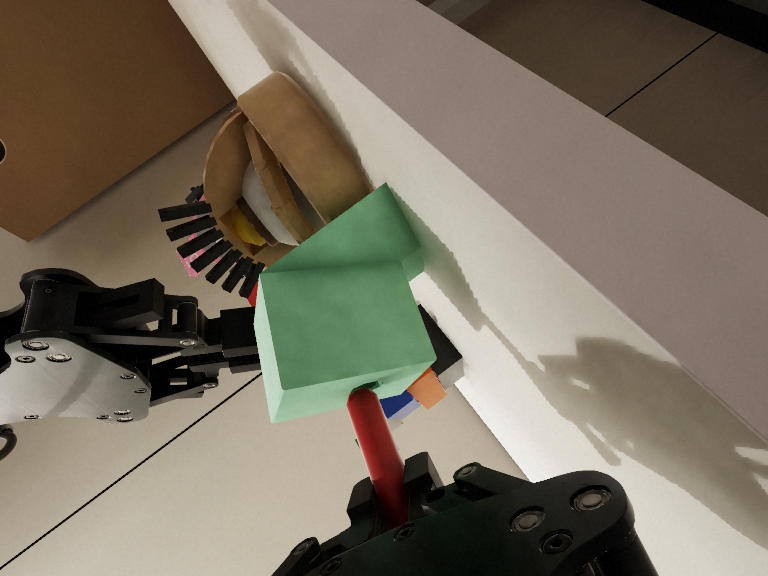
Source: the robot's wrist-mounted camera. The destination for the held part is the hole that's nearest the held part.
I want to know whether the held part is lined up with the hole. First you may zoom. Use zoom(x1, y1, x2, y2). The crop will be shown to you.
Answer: zoom(290, 350, 450, 510)
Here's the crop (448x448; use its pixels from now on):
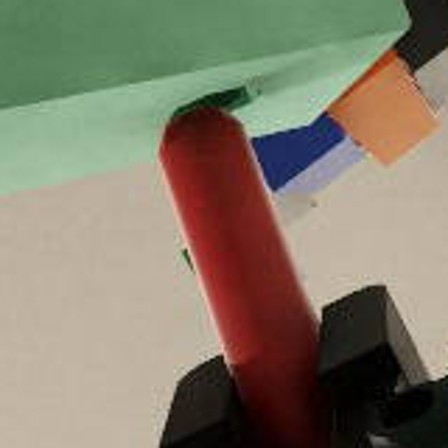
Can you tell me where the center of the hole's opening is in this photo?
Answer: [215, 105]
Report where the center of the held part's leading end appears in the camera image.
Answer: [192, 118]
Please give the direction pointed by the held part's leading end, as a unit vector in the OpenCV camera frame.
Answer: [-0.36, -0.80, 0.48]
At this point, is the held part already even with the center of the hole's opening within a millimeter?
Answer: Yes
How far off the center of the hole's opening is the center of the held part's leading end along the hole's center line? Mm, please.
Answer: 1 mm
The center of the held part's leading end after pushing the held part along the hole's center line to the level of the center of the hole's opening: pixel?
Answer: [190, 112]
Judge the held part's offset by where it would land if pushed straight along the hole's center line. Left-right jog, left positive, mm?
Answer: -3 mm
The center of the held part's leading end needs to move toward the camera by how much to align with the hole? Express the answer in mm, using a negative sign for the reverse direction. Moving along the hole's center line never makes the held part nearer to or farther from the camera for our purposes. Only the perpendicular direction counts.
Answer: 0
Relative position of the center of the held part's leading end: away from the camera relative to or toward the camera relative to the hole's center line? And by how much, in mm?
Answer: 0 mm
